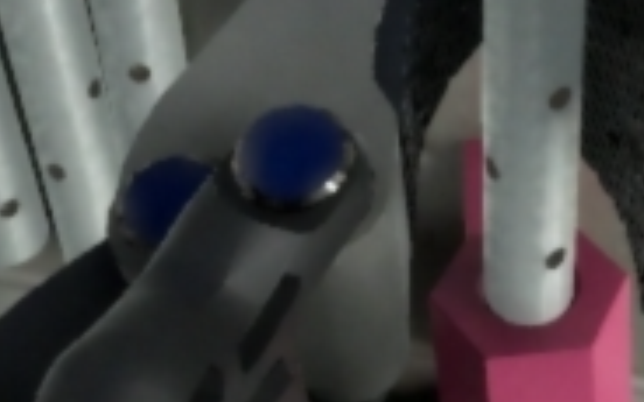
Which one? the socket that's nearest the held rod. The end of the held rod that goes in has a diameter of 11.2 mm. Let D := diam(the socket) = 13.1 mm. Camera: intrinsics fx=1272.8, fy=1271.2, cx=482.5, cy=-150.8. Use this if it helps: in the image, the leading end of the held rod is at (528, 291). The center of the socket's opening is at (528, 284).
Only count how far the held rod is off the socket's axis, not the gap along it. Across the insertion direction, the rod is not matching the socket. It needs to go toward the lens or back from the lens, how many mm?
Back from the lens, 1.9 mm.
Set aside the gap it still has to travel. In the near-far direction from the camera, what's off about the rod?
It's too near the camera.
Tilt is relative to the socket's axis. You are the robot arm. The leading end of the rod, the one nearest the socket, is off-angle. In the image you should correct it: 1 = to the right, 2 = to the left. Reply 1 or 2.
1
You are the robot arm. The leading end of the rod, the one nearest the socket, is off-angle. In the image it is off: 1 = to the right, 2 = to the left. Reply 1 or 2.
2
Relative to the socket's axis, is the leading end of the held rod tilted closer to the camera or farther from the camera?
Farther
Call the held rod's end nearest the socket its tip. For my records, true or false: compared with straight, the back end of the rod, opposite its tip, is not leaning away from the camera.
True
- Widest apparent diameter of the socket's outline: 103 px
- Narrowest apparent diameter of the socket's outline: 78 px
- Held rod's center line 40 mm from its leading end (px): (532, 37)
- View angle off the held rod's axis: 42°
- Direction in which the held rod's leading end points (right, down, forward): [0.01, 0.87, 0.49]
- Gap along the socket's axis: 0.7 mm
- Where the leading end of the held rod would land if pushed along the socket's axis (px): (528, 296)
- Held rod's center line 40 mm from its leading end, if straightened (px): (511, 30)
